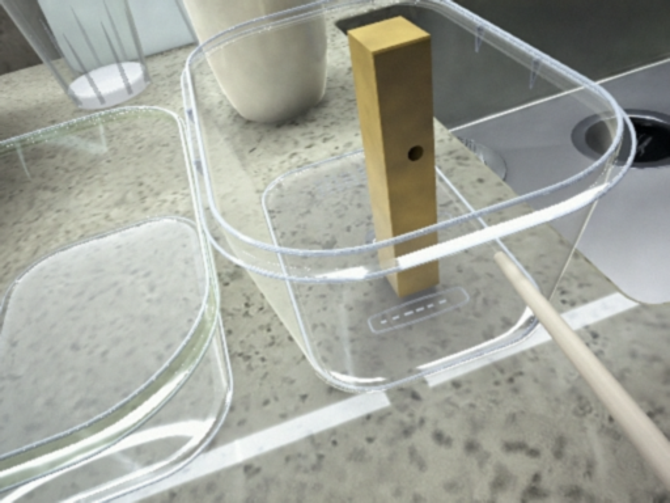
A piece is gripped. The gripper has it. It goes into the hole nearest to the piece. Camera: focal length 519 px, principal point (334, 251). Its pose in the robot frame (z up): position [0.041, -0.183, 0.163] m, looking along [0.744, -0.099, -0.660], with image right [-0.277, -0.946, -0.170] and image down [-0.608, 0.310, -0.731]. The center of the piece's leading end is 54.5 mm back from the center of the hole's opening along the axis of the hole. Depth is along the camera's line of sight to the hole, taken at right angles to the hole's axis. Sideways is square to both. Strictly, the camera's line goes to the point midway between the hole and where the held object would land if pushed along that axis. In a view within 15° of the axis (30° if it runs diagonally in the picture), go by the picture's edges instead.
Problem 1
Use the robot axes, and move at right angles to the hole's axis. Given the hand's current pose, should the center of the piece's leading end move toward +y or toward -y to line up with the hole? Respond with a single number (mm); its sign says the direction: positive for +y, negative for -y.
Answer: -2.7

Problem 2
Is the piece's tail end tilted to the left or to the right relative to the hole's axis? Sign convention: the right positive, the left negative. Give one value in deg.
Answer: -2.6

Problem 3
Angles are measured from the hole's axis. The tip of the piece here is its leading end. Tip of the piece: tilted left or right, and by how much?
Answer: Right by 2.6°

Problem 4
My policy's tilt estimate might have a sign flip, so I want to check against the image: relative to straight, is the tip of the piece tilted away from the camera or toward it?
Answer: The tip is tilted toward the camera.

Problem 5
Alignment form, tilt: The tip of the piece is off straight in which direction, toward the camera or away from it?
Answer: The tip is off straight by 2.1° toward the camera.

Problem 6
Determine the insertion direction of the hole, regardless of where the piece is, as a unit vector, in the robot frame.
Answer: [1.00, 0.04, 0.00]

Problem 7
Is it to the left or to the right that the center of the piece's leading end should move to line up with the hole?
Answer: Right

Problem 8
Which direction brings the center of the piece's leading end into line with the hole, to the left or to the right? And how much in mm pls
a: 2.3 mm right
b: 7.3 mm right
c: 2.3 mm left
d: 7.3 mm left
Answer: a

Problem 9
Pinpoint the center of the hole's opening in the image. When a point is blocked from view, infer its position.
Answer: (415, 153)

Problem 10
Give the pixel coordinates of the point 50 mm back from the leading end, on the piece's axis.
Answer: (638, 427)

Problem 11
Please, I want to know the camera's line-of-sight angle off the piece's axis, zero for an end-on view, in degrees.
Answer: 54.6°

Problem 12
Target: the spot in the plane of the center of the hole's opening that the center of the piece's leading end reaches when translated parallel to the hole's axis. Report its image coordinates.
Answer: (408, 155)

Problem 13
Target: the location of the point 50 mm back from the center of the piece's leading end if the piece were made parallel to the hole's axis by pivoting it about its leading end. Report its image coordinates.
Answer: (646, 418)
